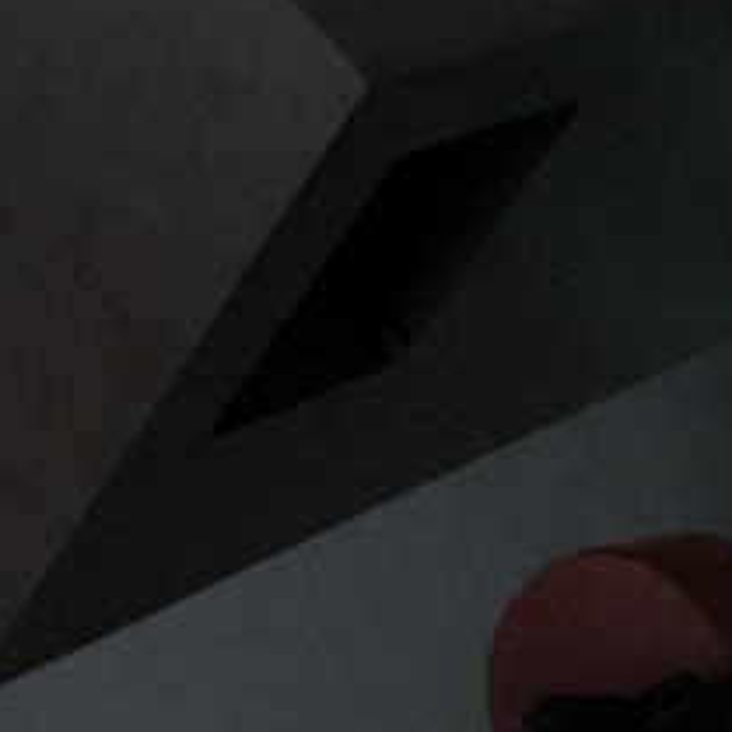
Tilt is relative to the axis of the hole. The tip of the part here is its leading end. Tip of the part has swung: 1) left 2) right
2
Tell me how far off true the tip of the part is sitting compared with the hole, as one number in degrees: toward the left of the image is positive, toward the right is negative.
-4°
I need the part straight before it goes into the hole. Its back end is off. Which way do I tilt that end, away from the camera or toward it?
Away from the camera.
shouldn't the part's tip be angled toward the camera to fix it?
yes
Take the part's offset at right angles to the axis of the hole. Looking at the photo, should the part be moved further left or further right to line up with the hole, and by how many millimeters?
Further right, 2.6 mm
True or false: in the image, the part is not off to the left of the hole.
False
